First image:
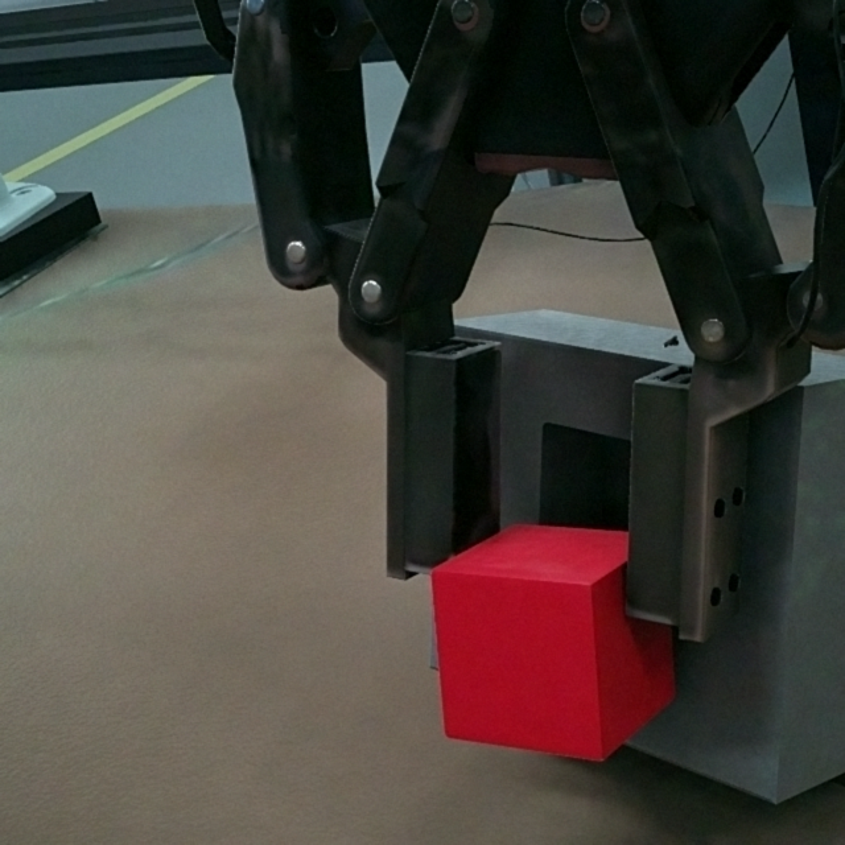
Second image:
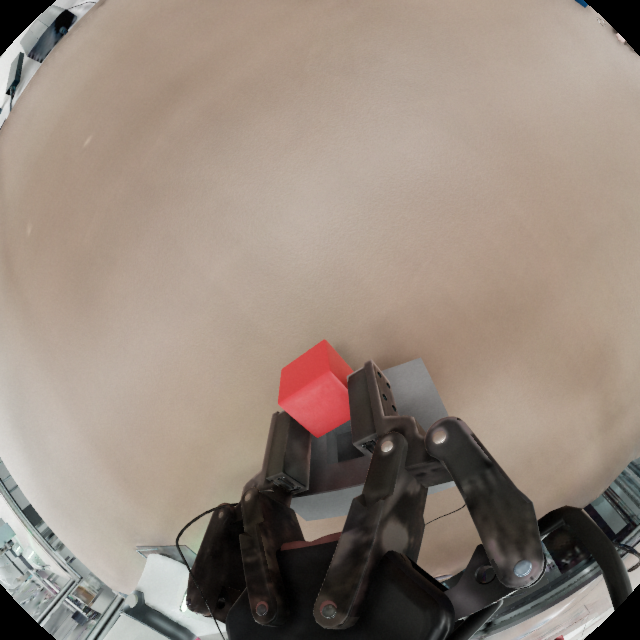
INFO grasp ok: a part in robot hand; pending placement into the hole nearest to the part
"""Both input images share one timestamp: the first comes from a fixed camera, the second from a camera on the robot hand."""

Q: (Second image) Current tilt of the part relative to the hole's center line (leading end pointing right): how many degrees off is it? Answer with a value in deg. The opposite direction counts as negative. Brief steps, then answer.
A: Leading end at [338, 406]
30 mm back along its center line: [307, 374]
If it were straight, that would be at [320, 370]
The difference has a component of 13.9 px left
At about 1.8 px/mm, that's 13.9 / 1.8 = 7.7 mm
Its rear end leans asin(7.7 / 30) = 15° that way, so its leading end points right
Answer: 15

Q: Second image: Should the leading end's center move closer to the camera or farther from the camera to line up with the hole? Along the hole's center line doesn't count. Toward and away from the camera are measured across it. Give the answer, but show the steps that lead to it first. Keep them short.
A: The second image: leading end at [338, 406], hole at [356, 431]
The first image: leading end at [594, 609], hole at [604, 522]
Let g be the gap along the axis, d the offset away from the second image's camera, and s the offset to the right in the second image
s ≈ -2.6 mm
In the second image it looks 19.0 mm out along the axis: 0.65 g + 0.76 d + 0.01 s = 19.0
In the first image it looks 16.7 mm across the axis (down is positive): 0.99 d - 0.13 s = 16.7
Solving: g = 9.9 mm, d = 16.5 mm
Answer: closer

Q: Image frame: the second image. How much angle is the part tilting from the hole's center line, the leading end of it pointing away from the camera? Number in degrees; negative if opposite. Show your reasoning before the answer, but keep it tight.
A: Leading end at [338, 406]
30 mm back along its center line: [307, 374]
If it were straight, that would be at [320, 370]
The difference has a component of 3.6 px farther from the camera
At about 1.04 px/mm, that's 3.6 / 1.04 = 3.5 mm
Its rear end leans asin(3.5 / 30) = 7° that way, so its leading end points closer to the camera
Answer: -7

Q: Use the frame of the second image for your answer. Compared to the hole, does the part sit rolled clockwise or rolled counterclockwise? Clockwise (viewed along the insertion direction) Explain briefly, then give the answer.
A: Across its leading end, its midline runs from [315, 419] to [362, 391]
Matched to the hole, that would run from [315, 417] to [362, 392]
So it's rolled about 5° counterclockwise
Answer: counterclockwise

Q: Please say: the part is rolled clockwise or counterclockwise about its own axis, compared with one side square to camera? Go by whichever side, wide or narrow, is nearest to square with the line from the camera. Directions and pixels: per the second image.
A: clockwise

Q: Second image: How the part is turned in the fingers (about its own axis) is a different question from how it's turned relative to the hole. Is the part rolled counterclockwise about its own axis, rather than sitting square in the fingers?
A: yes
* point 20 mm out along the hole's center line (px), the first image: [538, 538]
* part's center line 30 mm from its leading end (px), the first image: [525, 656]
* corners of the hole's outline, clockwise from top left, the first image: [542, 421], [679, 451], [669, 630], [536, 587]
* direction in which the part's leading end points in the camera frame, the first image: [0.52, -0.21, 0.83]
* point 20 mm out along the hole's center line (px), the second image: [345, 410]
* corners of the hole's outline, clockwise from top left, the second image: [325, 416], [381, 400], [393, 448], [327, 464]
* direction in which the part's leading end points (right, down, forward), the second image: [0.61, 0.72, 0.34]
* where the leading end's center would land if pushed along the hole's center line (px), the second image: [343, 415]
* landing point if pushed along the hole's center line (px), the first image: [625, 599]

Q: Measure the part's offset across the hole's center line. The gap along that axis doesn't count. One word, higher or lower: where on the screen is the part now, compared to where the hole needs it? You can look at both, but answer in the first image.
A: lower

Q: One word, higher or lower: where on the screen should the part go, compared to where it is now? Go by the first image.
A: higher

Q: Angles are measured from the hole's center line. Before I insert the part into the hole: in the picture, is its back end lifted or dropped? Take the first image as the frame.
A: Dropped
